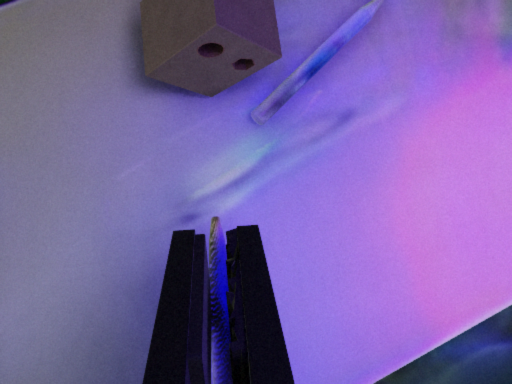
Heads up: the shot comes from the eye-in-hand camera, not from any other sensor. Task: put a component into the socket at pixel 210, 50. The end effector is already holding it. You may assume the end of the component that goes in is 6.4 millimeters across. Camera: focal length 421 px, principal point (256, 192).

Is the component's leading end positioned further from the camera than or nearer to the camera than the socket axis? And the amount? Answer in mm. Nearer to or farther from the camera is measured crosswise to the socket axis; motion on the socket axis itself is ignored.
5 mm further
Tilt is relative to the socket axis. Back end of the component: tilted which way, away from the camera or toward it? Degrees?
Toward the camera, 22°
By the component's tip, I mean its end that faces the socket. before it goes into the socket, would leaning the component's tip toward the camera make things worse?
no
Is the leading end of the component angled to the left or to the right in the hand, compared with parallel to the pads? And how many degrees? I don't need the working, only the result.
1 deg left
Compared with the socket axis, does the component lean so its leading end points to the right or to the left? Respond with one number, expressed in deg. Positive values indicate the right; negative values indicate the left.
1
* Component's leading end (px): (215, 217)
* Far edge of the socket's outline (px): (211, 57)
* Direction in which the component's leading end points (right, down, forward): [-0.11, -0.82, 0.56]
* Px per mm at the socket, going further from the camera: 1.4
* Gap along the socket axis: 64 mm
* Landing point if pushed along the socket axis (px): (198, 58)
